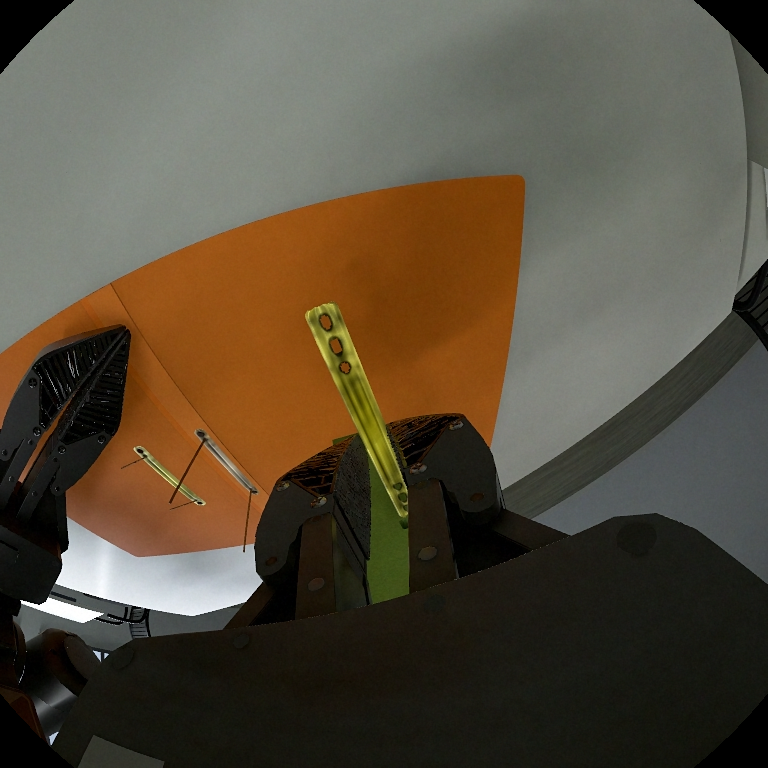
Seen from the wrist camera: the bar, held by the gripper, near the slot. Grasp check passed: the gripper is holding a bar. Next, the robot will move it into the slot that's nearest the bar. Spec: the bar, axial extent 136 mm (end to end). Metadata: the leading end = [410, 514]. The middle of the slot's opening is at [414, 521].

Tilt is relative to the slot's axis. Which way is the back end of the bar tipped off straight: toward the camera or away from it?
The back end is tipped away from the camera.
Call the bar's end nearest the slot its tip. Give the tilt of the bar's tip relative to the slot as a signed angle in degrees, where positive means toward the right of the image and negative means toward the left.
+6°
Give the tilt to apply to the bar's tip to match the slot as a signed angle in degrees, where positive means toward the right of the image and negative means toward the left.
-6°
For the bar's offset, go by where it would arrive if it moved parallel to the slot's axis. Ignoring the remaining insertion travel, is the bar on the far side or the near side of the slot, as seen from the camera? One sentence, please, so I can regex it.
It is on the far side.
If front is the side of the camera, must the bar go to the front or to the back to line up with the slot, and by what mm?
To the front, 2.4 mm.
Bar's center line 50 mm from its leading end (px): [386, 461]
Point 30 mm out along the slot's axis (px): [409, 503]
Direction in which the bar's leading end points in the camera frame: [0.30, 0.80, 0.52]
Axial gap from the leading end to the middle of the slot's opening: 7.4 mm
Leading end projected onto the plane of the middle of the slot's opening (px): [411, 518]
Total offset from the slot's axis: 2.6 mm
